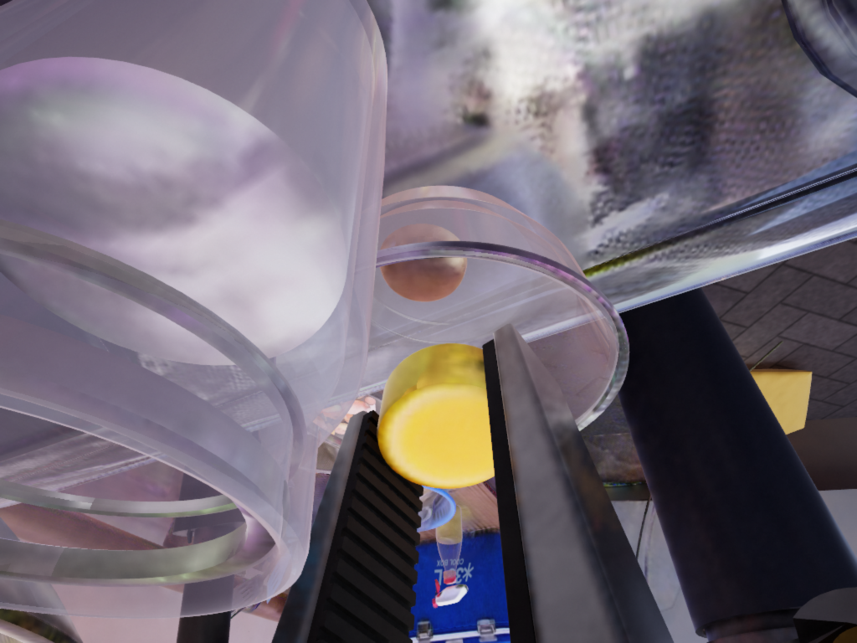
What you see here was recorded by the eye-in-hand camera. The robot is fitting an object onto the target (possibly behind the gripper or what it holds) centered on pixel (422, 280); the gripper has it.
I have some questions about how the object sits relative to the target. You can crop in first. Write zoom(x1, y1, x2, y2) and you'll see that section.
zoom(350, 210, 660, 520)
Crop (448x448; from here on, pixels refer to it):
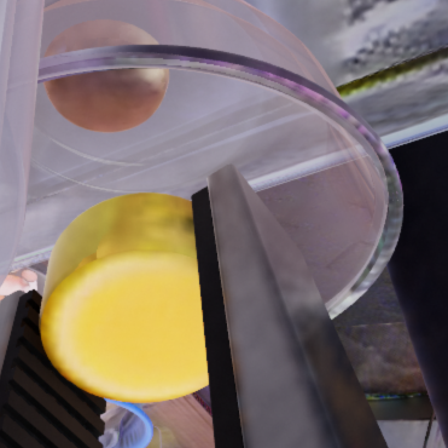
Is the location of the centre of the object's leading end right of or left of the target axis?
Right
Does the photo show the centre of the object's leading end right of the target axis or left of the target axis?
Right
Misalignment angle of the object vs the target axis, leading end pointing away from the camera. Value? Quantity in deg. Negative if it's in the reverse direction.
15
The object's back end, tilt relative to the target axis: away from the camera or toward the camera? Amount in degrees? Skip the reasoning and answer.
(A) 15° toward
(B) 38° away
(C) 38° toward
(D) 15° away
A
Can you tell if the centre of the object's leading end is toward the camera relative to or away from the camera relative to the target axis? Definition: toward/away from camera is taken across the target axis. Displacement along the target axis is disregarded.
Away
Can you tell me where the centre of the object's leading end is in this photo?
[142, 270]
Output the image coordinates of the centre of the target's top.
[104, 101]
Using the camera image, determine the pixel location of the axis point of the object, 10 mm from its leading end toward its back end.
[145, 314]
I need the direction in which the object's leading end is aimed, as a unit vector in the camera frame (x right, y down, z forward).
[-0.01, -0.53, 0.85]
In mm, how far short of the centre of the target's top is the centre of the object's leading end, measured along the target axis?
32.1 mm
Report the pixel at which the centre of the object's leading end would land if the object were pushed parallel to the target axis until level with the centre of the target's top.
[137, 133]
